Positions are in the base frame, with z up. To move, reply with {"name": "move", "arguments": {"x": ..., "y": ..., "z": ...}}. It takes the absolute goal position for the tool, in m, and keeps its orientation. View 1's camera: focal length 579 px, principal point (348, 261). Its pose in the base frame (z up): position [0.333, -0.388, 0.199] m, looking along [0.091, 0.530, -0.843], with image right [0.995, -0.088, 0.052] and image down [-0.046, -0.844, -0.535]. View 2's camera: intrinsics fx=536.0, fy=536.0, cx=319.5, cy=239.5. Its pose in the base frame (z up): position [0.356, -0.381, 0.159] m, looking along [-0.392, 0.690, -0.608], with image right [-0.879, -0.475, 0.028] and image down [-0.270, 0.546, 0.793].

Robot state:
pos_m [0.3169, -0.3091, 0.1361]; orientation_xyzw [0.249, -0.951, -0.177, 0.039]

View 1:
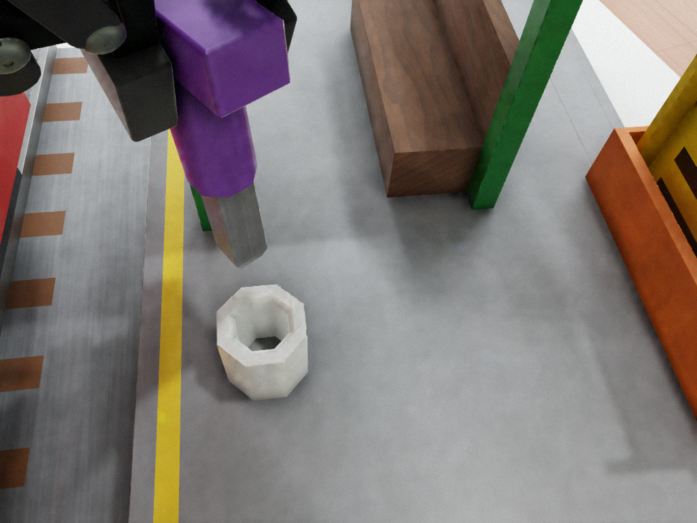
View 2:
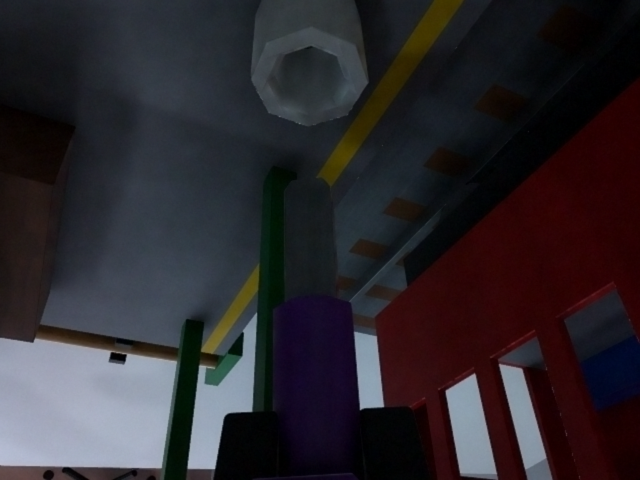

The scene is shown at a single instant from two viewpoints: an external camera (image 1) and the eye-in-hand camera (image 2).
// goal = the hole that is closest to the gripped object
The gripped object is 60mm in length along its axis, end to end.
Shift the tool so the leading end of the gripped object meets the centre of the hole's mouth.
{"name": "move", "arguments": {"x": 0.3187, "y": -0.3137, "z": 0.1117}}
